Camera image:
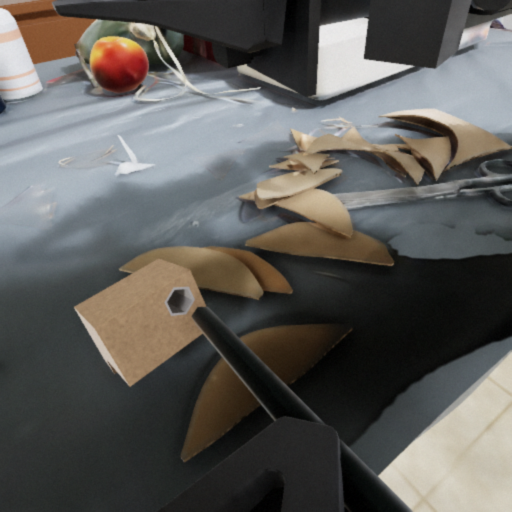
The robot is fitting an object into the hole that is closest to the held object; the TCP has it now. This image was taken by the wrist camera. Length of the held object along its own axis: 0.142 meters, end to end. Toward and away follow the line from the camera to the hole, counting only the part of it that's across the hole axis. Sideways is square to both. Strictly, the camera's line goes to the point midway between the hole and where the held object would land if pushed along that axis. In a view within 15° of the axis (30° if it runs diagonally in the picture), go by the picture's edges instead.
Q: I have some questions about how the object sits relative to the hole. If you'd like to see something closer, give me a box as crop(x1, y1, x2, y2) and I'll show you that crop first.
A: crop(150, 260, 270, 380)
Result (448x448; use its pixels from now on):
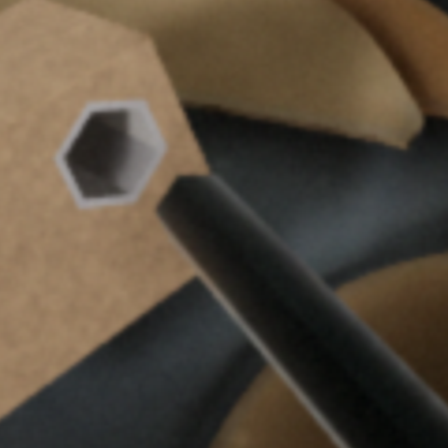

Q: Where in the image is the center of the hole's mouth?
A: (112, 153)

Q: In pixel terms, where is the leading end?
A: (191, 205)

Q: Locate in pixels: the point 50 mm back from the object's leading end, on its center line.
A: (385, 420)

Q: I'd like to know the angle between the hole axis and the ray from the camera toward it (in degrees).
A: 30°

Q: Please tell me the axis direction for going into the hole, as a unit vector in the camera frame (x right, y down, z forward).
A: [-0.61, -0.14, 0.78]

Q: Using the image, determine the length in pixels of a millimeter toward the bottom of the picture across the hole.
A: 8.6

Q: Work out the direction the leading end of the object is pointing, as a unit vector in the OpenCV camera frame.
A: [-0.45, -0.22, 0.87]

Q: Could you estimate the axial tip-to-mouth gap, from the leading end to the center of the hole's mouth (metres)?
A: 0.0130 m

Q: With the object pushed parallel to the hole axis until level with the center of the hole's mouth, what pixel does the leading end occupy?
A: (137, 177)

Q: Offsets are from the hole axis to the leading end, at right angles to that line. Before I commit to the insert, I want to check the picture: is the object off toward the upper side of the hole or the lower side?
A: It's off toward the lower side in the picture.

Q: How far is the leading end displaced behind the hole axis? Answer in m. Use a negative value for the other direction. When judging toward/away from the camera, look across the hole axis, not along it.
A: 0.0047

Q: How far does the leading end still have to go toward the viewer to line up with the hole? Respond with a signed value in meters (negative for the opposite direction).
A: 0.0047

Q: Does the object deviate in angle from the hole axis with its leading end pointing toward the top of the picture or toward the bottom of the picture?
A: Up

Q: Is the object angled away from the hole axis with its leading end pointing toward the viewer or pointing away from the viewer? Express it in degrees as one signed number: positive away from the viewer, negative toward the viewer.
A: 7
